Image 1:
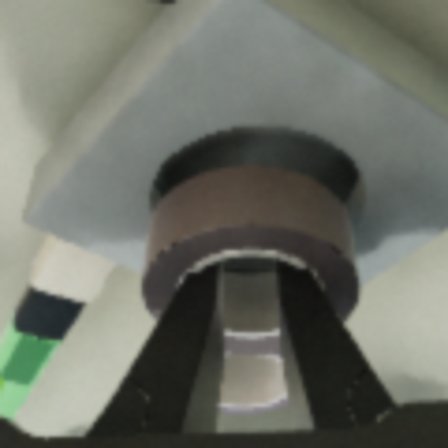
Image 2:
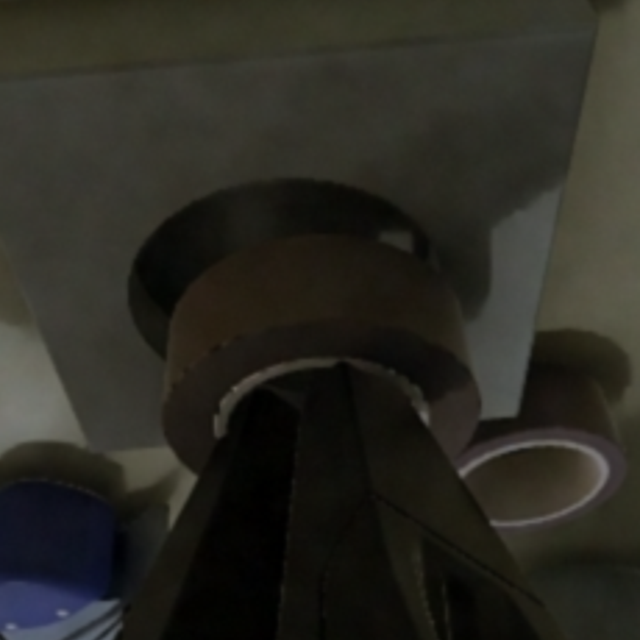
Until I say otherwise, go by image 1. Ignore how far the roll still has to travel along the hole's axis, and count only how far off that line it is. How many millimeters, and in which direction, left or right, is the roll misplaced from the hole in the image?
2 mm, left

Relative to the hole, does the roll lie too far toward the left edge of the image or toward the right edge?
It lies too far toward the left edge.

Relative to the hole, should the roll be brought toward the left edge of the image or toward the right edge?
It should be brought toward the right edge.

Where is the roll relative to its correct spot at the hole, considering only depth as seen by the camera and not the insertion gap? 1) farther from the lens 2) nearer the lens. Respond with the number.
1
